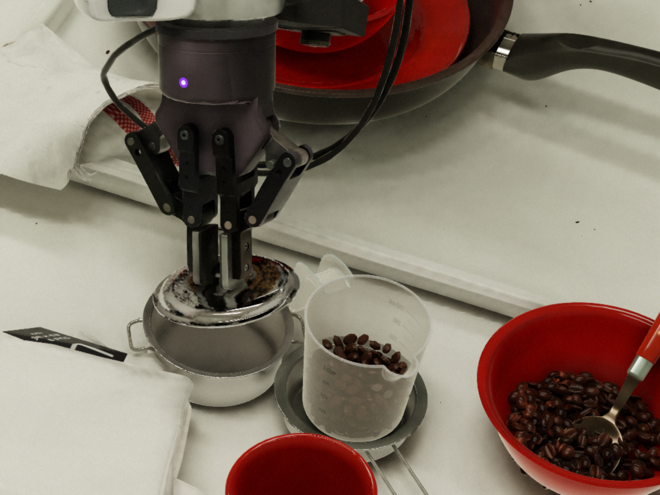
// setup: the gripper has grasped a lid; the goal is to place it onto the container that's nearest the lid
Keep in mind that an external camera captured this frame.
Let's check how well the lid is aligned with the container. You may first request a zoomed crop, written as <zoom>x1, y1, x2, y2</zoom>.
<zoom>60, 170, 350, 460</zoom>
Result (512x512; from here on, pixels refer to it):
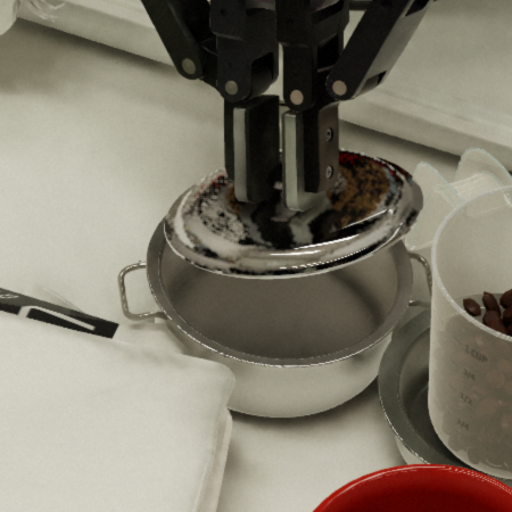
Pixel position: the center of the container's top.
(280, 269)
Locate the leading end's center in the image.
(294, 214)
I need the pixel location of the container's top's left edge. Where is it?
(145, 252)
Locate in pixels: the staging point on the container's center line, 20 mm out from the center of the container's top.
(284, 231)
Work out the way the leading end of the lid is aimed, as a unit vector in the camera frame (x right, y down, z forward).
[0.10, 0.88, 0.46]
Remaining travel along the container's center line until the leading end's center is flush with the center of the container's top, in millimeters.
21 mm
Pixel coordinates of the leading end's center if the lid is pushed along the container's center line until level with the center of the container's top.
(289, 253)
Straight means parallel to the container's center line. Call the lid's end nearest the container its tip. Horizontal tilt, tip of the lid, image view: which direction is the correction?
Left
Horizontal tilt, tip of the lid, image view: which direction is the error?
Right
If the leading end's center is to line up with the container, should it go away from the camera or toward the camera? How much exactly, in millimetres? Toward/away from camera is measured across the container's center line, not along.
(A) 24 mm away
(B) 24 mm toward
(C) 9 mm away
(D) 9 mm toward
D
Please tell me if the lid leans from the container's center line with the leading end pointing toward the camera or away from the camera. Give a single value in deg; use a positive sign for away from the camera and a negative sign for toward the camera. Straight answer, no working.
-16
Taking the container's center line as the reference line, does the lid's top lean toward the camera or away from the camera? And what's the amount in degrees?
Away, 16°
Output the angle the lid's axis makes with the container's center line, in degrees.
20°
